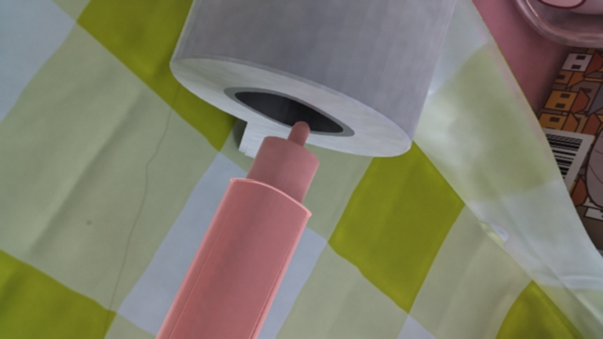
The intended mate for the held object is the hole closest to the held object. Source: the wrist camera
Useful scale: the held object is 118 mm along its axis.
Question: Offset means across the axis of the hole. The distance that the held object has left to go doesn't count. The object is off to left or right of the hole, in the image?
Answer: Right
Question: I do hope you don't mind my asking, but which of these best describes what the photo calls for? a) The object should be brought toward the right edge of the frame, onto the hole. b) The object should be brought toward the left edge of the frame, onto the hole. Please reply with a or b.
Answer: b
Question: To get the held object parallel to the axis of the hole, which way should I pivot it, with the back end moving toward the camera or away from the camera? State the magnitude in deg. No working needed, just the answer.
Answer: 8 degrees away
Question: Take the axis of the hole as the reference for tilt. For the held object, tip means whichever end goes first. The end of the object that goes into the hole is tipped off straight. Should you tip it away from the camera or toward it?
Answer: toward
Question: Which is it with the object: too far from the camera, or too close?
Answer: Too close to the camera, 1.8 mm.
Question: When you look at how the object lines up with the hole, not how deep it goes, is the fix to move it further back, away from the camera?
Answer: Yes
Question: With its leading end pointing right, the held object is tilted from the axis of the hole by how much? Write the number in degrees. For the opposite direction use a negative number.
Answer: 5
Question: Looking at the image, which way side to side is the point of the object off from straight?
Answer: Right
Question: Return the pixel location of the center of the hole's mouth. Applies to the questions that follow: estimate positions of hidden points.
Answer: [288, 112]
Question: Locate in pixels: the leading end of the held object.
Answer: [304, 122]
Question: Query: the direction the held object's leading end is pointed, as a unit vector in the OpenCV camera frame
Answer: [0.39, -0.88, 0.29]
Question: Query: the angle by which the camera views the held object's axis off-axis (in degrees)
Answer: 69
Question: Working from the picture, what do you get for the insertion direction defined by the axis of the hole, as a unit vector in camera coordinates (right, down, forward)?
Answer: [0.32, -0.94, 0.15]
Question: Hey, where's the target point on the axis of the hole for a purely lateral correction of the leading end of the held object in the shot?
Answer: [286, 118]
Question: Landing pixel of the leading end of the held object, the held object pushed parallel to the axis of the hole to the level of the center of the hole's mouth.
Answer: [306, 116]
